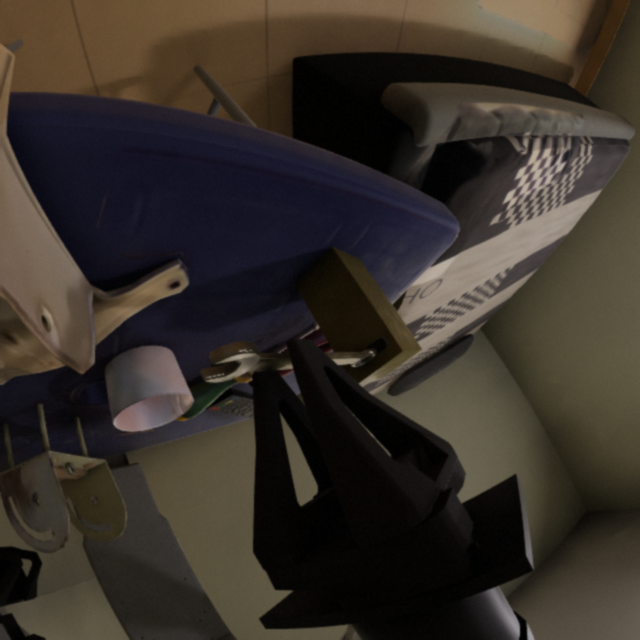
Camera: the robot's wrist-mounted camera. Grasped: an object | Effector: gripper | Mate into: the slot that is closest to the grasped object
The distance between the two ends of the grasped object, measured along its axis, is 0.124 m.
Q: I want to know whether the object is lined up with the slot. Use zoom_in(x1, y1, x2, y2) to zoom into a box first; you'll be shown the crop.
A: zoom_in(300, 310, 400, 410)
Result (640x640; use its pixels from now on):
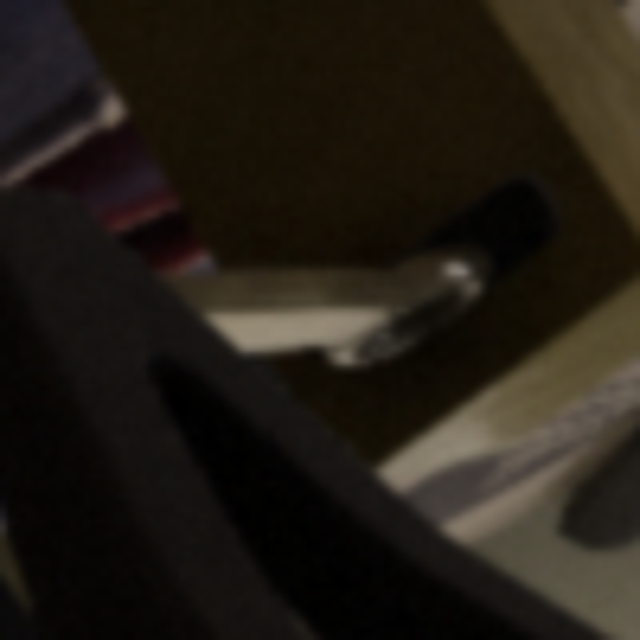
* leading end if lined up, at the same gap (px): (458, 259)
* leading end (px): (446, 302)
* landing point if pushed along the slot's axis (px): (449, 302)
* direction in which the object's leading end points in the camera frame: [0.56, 0.07, 0.83]
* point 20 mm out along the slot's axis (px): (367, 264)
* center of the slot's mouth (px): (461, 259)
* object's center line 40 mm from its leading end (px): (241, 315)
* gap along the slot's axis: 1 mm
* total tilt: 1 degree
